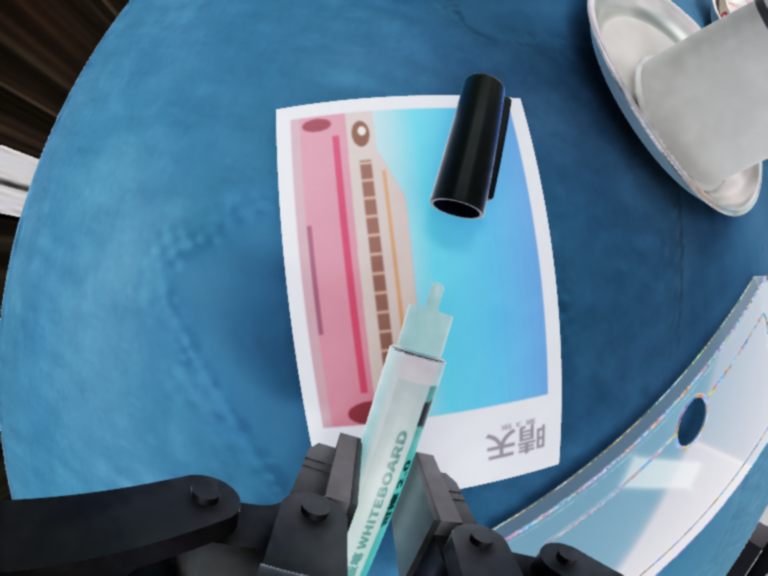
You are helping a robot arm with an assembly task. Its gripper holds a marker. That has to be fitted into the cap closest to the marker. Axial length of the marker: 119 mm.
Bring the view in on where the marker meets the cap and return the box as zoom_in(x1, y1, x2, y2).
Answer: zoom_in(320, 120, 650, 450)
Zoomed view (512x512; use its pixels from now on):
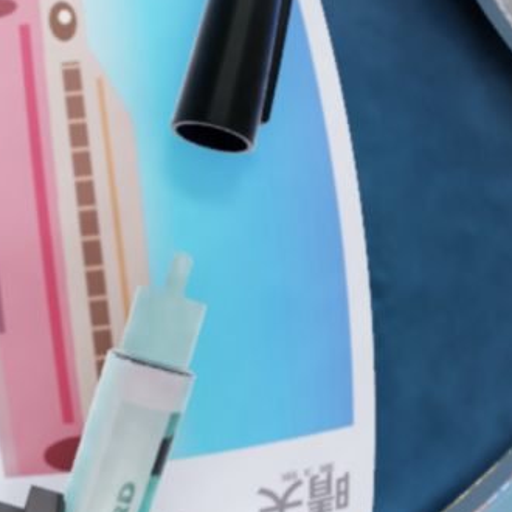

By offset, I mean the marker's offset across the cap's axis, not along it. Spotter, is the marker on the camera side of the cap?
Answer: Yes

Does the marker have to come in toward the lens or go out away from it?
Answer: out

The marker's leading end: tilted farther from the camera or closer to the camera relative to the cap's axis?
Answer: Farther

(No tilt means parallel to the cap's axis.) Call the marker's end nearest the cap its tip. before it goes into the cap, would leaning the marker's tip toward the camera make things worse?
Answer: no

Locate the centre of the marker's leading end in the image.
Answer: (184, 252)

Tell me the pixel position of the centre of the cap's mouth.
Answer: (212, 138)

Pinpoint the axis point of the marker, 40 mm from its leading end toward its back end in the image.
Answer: (119, 466)

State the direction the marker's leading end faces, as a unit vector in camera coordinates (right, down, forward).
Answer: [0.29, -0.96, 0.06]

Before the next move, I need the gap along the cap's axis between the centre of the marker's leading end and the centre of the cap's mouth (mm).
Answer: 22.1 mm

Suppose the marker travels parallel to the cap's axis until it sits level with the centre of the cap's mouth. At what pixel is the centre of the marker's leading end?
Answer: (214, 135)
